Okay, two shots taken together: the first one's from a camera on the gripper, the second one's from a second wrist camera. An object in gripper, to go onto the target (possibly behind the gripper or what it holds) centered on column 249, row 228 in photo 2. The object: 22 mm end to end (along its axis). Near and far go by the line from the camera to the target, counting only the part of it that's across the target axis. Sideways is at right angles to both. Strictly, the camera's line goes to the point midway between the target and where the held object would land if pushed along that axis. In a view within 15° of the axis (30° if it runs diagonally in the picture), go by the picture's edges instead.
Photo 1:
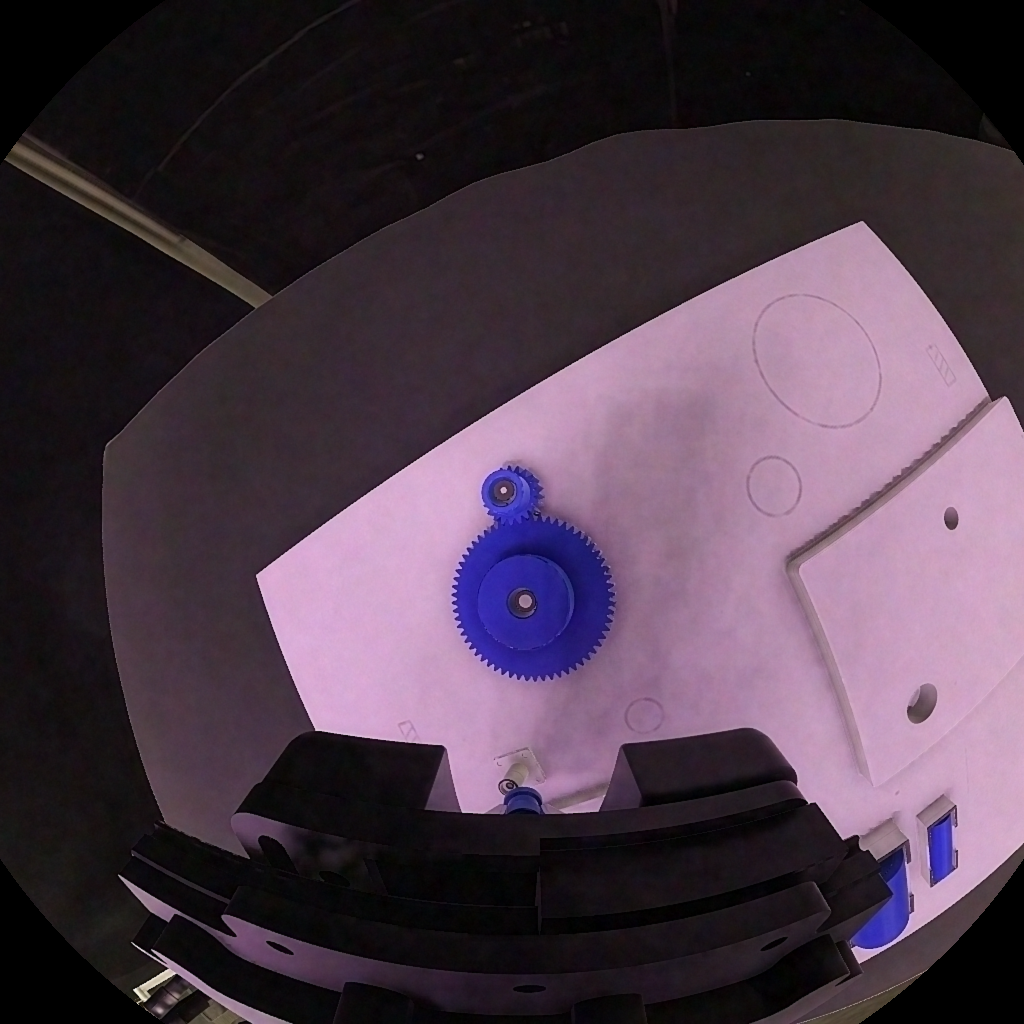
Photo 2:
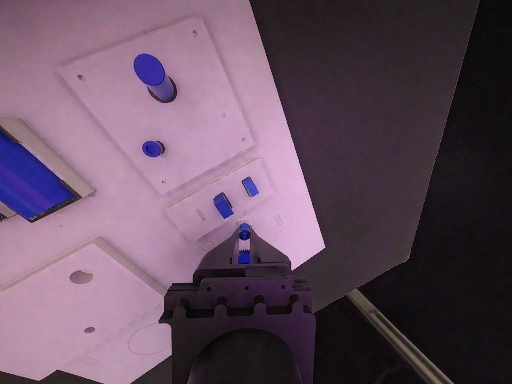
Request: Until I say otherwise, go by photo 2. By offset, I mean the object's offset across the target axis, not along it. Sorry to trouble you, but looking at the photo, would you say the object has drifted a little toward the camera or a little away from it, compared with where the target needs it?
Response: toward
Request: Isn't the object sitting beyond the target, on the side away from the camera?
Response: No
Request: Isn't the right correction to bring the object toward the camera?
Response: No
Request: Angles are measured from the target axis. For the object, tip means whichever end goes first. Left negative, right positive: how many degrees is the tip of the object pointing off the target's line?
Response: 14°
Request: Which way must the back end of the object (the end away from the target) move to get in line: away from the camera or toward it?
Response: Away from the camera
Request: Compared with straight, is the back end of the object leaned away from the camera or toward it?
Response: Toward the camera
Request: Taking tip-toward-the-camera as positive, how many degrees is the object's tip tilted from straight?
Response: -7 degrees
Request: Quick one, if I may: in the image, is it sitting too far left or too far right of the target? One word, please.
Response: left
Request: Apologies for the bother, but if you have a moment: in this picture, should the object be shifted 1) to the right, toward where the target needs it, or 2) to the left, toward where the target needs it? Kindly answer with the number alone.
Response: 1
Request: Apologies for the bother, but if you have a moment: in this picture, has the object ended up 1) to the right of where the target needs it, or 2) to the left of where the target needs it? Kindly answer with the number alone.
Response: 2
